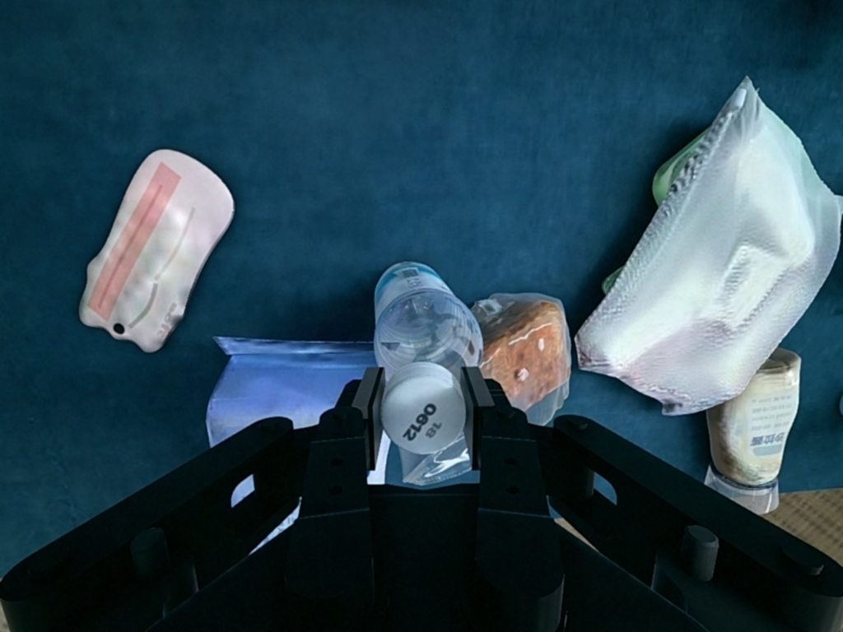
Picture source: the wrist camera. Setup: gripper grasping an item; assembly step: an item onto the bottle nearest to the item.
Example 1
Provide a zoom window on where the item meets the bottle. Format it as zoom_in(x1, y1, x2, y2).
zoom_in(330, 290, 490, 450)
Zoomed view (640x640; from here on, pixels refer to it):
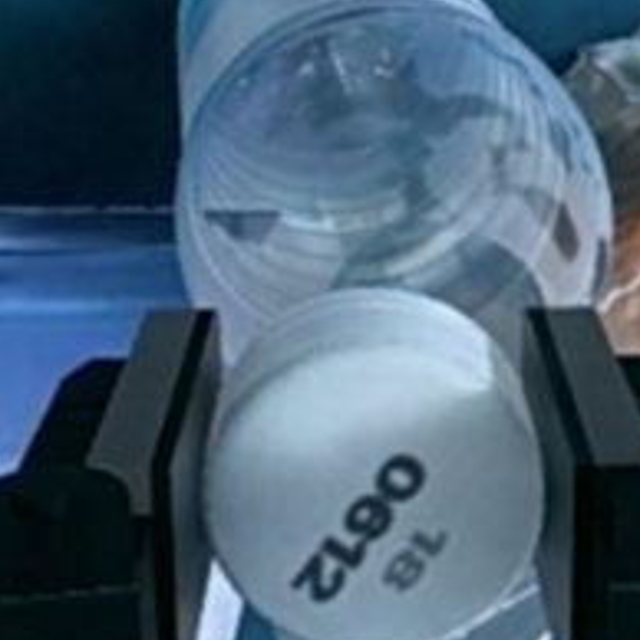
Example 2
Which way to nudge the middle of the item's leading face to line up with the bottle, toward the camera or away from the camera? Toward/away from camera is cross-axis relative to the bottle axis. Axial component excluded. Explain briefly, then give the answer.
Leading end at (371, 431), bottle at (456, 387)
Gap along the axis ≈ 12.0 mm
Pushed straight on, it lands at (356, 374)
Its miss has a component of 43.0 px toward the camera
Scale that way ≈ 8.39 px/mm
Offset = 43.0 / 8.39 = 5.1 mm
=> away
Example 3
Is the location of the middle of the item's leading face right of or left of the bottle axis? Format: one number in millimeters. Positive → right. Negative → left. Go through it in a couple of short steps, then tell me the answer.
Leading end at (371, 431), bottle at (456, 387)
Gap along the axis ≈ 12.0 mm
Pushed straight on, it lands at (356, 374)
Its miss has a component of 91.4 px left
Scale that way ≈ 9.48 px/mm
Offset = 91.4 / 9.48 = 9.6 mm
=> -9.6
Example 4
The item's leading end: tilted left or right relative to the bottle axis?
right
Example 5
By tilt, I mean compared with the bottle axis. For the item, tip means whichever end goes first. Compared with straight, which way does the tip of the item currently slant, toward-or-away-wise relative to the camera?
Away from the camera
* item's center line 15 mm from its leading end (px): (372, 502)
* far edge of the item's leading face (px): (415, 567)
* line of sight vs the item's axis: 24°
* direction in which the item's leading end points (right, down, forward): [0.00, -0.22, 0.98]
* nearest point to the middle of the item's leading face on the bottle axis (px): (478, 443)
